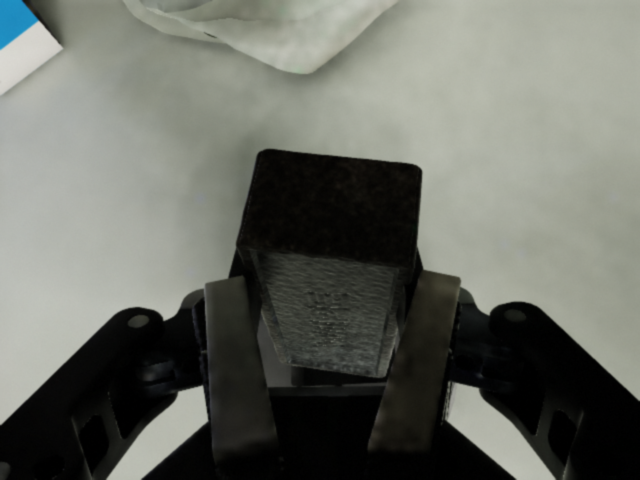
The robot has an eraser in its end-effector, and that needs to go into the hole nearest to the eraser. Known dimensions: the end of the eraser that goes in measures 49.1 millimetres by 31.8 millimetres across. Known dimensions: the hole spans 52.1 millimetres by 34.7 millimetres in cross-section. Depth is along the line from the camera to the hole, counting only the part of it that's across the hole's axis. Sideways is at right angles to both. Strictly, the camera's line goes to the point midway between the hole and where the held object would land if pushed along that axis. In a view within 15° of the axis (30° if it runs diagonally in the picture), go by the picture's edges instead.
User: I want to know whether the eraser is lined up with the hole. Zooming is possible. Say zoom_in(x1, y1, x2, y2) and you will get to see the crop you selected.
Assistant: zoom_in(120, 140, 460, 480)
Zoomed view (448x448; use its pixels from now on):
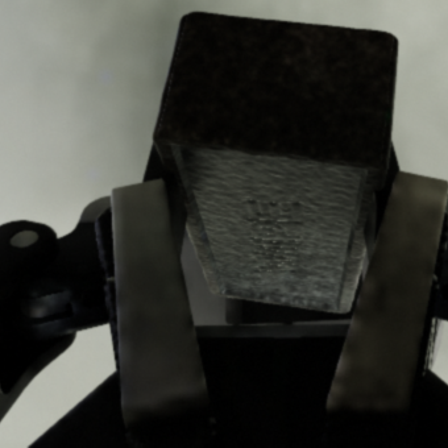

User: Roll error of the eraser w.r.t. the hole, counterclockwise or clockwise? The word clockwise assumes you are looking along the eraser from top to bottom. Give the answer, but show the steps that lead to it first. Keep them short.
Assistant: Across its bottom, its midline runs from (223, 253) to (350, 270)
Matched to the hole, that would run from (222, 262) to (350, 261)
So it's rolled about 9° clockwise
So: Clockwise

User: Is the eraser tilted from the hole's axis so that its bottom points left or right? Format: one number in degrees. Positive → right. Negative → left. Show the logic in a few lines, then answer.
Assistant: Bottom at (285, 261)
50 mm back along its center line: (283, 211)
If it were straight, that would be at (257, 214)
The difference has a component of 24.0 px right
At about 3.38 px/mm, that's 24.0 / 3.38 = 7.1 mm
Its top leans asin(7.1 / 50) = 8° that way, so its bottom points left
So: -8

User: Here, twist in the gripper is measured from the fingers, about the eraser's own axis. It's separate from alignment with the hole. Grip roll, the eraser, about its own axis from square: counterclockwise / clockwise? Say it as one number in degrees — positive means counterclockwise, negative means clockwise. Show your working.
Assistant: Across its bottom, its midline runs from (223, 253) to (350, 270)
Square in the fingers, that would run from (222, 263) to (350, 260)
So it's rolled about 9° clockwise
So: -9
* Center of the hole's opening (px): (293, 275)
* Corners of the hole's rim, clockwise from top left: (226, 236), (359, 227), (365, 318), (225, 325)
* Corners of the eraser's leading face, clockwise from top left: (230, 212), (354, 228), (345, 315), (215, 296)
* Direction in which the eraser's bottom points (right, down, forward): [0.04, 0.45, 0.89]
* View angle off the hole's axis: 18°
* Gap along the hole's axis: 18.5 mm
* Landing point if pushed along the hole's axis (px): (294, 275)
